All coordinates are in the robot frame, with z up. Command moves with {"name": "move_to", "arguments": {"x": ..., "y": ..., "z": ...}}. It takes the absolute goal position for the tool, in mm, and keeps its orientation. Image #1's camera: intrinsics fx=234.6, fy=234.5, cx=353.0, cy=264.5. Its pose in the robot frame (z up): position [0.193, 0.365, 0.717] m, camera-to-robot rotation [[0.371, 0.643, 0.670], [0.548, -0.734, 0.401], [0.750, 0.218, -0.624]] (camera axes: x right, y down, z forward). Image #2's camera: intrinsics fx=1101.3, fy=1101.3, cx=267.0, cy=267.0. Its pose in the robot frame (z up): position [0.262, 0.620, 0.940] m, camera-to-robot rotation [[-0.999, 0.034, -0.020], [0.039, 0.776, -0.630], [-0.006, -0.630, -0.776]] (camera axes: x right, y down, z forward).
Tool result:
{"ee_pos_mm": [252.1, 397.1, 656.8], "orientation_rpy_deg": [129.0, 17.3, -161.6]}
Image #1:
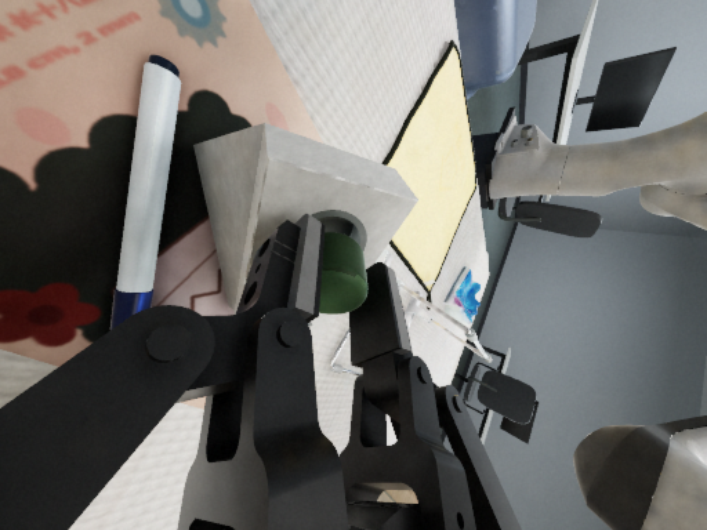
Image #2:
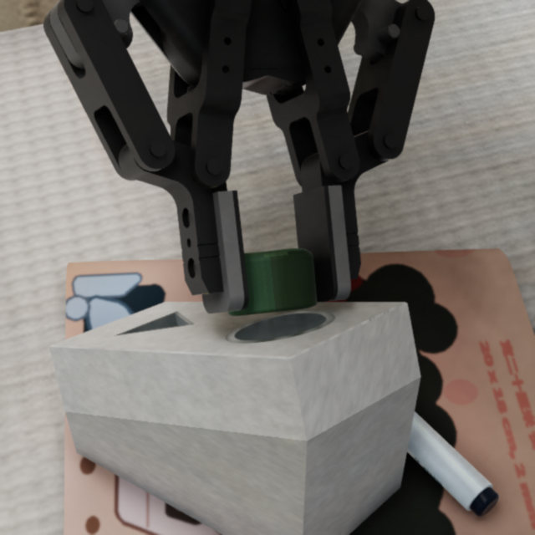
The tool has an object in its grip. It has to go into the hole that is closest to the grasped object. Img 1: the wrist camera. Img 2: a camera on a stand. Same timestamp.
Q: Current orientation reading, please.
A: [129.0, 17.3, -161.6]

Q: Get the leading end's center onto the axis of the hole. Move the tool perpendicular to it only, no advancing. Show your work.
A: Now at [252.1, 397.1, 656.8]
Move by [-1.3, 0.5, 0.8]
x: 252.1 - 1.3 = 250.8
y: 397.1 + 0.5 = 397.6
z: 656.8 + 0.8 = 657.6
Final answer: {"name": "move_to", "arguments": {"x": 250.8, "y": 397.6, "z": 657.6}}
